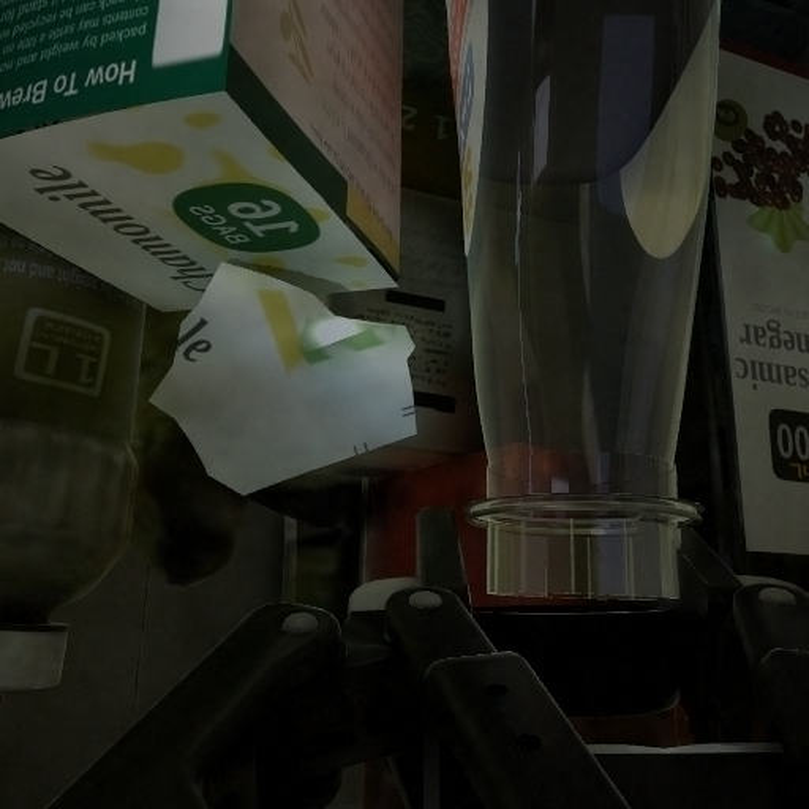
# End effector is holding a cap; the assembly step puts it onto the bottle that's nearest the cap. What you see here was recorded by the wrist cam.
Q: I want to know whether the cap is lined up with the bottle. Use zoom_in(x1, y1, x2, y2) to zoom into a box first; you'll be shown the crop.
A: zoom_in(410, 429, 790, 809)
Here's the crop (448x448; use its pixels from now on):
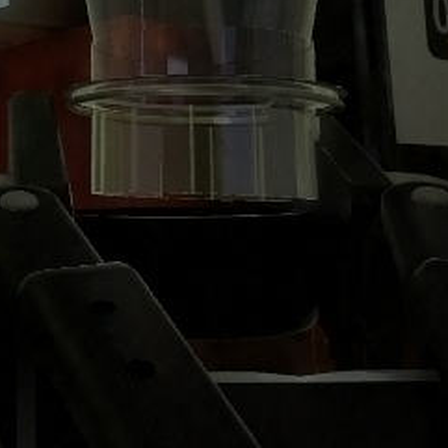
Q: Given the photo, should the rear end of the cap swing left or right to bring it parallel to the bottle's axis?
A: left
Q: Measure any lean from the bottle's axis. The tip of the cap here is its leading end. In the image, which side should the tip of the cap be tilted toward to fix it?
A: Right
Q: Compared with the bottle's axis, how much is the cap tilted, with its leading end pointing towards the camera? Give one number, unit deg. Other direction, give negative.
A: 3
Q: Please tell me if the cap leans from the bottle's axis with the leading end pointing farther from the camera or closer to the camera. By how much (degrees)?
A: closer, 3 deg
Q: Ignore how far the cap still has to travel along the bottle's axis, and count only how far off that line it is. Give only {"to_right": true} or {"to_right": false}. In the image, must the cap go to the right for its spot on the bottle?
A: {"to_right": true}
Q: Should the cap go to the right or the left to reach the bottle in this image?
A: The right
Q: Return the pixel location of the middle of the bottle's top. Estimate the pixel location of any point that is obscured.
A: [202, 196]
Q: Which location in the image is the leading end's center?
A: [176, 210]
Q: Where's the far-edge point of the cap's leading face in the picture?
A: [177, 205]
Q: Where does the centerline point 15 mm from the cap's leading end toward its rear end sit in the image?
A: [180, 312]
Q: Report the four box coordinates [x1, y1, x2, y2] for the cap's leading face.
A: [45, 205, 313, 216]
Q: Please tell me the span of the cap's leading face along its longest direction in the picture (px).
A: 268 px
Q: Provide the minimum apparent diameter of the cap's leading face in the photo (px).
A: 12 px
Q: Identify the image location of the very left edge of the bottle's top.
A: [90, 193]
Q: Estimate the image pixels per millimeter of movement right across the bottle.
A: 6.6
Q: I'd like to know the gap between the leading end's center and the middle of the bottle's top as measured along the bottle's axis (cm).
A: 0.22 cm
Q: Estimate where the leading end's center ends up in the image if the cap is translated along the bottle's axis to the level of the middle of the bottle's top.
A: [176, 196]
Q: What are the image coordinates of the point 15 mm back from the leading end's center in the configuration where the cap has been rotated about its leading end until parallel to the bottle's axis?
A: [177, 313]
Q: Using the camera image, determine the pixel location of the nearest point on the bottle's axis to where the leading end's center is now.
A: [203, 211]
